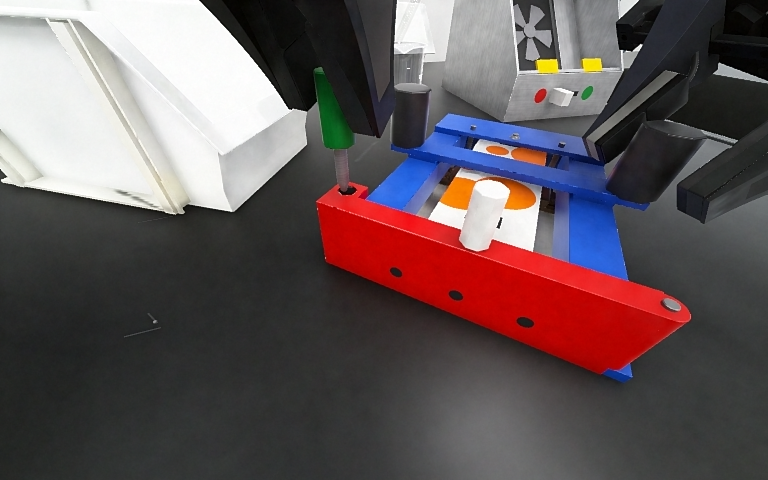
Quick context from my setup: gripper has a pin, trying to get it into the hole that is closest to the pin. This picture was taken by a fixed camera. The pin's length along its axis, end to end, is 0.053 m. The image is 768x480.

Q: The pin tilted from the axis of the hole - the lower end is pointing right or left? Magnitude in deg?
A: 1.1 degrees right
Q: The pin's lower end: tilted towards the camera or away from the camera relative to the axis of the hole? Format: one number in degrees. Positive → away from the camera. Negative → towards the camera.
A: -0.8
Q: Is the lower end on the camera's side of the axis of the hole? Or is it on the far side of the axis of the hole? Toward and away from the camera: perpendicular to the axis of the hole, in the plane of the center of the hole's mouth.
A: camera's side
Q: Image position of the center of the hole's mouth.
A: (347, 190)
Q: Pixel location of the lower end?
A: (344, 190)
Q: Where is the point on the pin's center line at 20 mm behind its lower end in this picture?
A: (340, 152)
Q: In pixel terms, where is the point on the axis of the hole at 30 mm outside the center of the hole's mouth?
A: (343, 132)
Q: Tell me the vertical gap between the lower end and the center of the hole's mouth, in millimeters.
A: 1.7
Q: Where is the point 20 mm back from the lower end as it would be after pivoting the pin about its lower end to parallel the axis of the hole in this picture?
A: (341, 152)
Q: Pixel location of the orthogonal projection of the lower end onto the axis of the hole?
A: (347, 187)
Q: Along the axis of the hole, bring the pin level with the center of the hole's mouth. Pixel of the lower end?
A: (344, 193)
